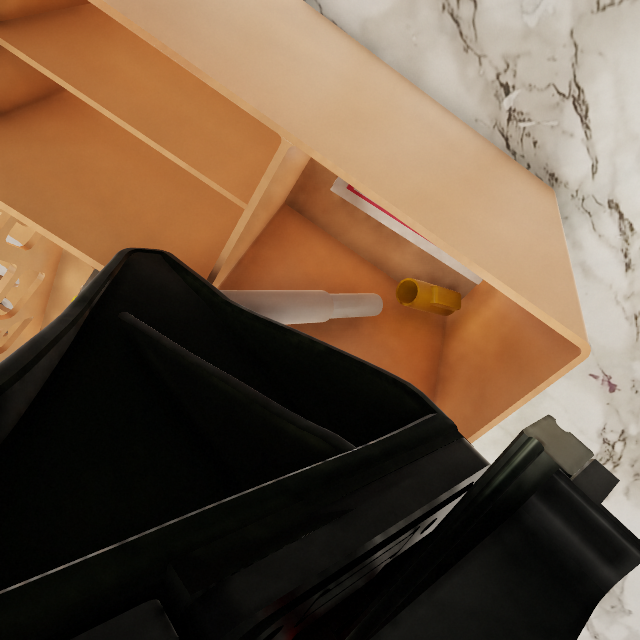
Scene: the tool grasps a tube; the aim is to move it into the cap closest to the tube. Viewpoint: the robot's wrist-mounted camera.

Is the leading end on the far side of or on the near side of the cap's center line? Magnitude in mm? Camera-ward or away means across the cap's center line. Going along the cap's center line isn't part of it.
Far side, 3.4 mm
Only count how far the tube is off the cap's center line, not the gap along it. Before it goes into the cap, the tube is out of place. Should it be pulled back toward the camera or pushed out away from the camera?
Pulled back
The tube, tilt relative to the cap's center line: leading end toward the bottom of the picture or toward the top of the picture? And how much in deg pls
Up, 9°
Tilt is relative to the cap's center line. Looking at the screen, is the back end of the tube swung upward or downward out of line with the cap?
downward
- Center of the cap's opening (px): (407, 291)
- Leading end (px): (373, 304)
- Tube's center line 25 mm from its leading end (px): (324, 306)
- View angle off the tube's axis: 37°
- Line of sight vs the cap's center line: 33°
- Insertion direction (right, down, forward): [0.66, 0.11, 0.75]
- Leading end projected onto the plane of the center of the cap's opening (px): (394, 309)
